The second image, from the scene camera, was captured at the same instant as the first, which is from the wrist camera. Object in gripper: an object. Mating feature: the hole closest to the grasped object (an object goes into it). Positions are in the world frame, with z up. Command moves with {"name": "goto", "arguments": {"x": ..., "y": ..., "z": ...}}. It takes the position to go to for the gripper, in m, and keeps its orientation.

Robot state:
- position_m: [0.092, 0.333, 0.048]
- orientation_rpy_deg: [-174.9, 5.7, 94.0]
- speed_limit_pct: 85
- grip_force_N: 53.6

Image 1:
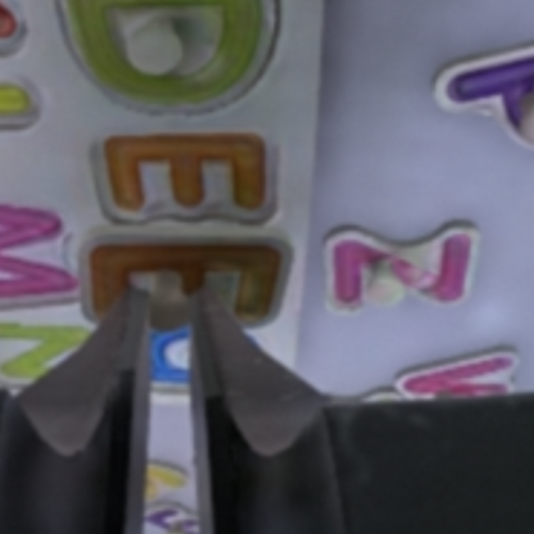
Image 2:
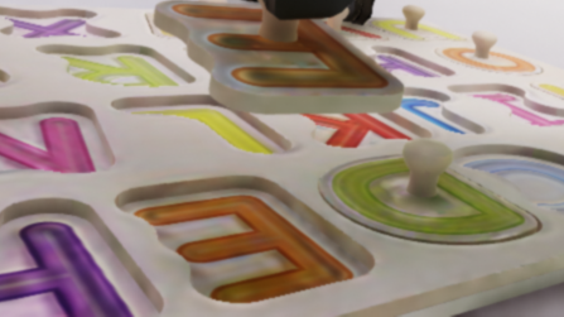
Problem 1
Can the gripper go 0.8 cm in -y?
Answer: {"name": "goto", "arguments": {"x": 0.092, "y": 0.325, "z": 0.048}}

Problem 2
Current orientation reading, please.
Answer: [-174.9, 5.7, 94.0]
